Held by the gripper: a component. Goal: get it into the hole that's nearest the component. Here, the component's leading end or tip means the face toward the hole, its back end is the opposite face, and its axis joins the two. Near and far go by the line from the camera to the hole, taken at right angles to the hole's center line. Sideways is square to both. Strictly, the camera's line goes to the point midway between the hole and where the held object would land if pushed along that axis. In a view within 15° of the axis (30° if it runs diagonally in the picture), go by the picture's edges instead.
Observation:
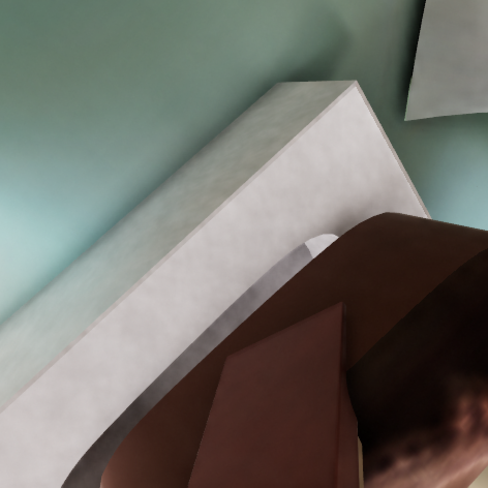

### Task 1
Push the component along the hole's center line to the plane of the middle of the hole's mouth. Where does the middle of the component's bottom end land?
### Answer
[255, 353]

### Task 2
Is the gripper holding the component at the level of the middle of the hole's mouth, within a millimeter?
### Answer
no

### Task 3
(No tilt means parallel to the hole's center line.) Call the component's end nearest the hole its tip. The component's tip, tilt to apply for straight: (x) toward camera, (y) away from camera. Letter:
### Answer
x

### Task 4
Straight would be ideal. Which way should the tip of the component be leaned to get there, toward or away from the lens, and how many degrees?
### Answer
Toward the lens, 8°

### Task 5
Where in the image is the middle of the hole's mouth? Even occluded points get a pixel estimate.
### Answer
[228, 391]

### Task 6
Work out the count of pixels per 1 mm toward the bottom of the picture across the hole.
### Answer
5.0

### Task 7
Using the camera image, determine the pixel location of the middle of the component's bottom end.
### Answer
[283, 373]

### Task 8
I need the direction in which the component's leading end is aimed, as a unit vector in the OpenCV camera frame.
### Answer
[-0.38, -0.15, 0.91]
